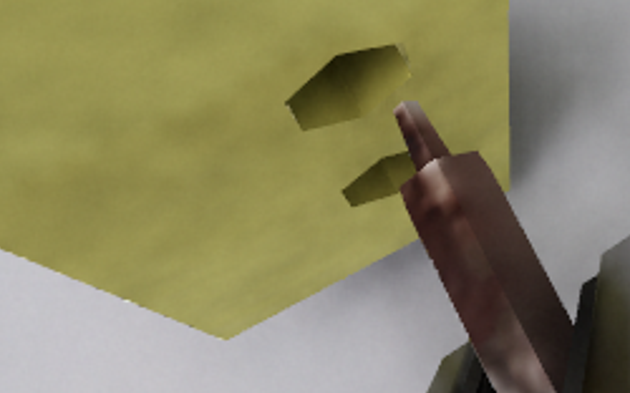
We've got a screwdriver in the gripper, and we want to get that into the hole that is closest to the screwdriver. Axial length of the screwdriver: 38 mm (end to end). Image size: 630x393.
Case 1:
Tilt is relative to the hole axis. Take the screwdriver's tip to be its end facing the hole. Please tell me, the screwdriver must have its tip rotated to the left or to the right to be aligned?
To the left.

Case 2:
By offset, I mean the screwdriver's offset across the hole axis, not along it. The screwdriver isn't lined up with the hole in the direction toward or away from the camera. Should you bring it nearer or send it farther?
Nearer

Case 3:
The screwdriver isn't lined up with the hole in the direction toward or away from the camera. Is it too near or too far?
Too far

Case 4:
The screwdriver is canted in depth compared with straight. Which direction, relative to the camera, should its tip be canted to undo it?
Toward the camera

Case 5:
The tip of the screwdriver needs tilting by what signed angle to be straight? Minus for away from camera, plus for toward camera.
+4.9°

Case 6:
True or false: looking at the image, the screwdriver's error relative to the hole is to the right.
True
